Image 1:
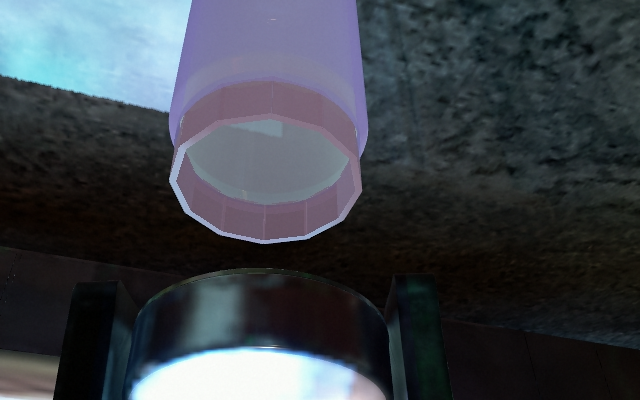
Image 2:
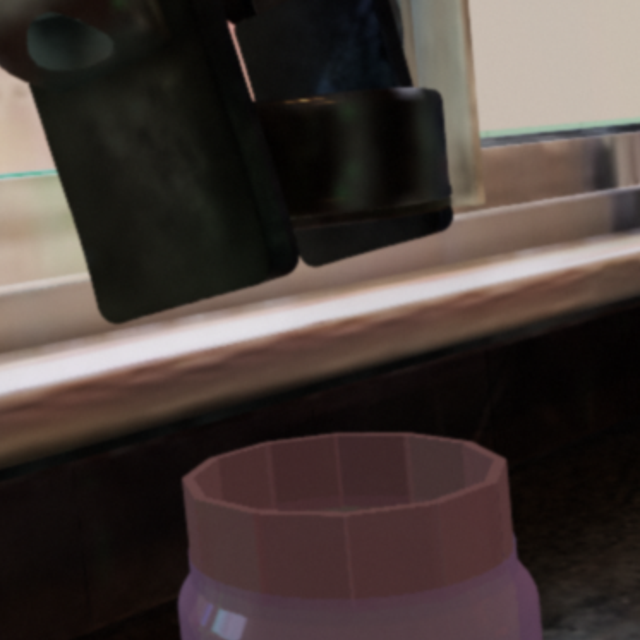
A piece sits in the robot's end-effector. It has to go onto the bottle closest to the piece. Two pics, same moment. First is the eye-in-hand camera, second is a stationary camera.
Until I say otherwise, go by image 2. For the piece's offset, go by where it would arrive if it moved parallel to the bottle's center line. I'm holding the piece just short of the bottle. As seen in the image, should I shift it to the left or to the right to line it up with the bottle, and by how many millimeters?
To the right, 6 mm
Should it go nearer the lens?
Yes
